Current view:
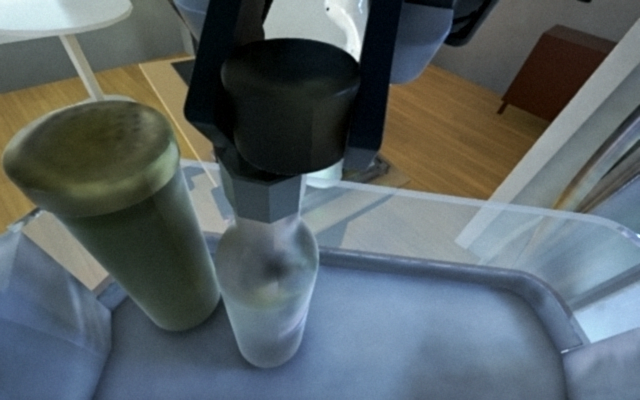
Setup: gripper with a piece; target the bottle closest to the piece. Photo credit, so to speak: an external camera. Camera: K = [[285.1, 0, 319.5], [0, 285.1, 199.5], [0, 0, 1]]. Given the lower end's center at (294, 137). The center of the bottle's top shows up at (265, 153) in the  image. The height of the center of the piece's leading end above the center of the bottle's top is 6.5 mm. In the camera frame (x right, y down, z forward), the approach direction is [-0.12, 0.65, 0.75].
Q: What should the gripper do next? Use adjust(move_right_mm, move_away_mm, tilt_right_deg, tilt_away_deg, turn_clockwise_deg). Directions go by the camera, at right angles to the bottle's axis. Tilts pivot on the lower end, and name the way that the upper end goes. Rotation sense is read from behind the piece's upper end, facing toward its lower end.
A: adjust(-8.0, 0.4, 3, 0, 0)
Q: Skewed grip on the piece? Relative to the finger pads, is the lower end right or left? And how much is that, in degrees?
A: Right, 1.2 degrees
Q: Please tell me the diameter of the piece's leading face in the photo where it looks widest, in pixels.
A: 115 px
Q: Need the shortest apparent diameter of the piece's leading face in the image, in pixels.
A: 71 px
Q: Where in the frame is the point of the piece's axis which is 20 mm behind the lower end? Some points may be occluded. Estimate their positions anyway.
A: (294, 61)
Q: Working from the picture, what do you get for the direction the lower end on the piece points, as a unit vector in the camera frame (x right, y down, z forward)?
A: [-0.06, 0.66, 0.75]
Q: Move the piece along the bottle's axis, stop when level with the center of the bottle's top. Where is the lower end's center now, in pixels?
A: (293, 155)
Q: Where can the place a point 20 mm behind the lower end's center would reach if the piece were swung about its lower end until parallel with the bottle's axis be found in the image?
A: (299, 61)
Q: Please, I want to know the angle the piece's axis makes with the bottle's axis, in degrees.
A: 3.5 degrees
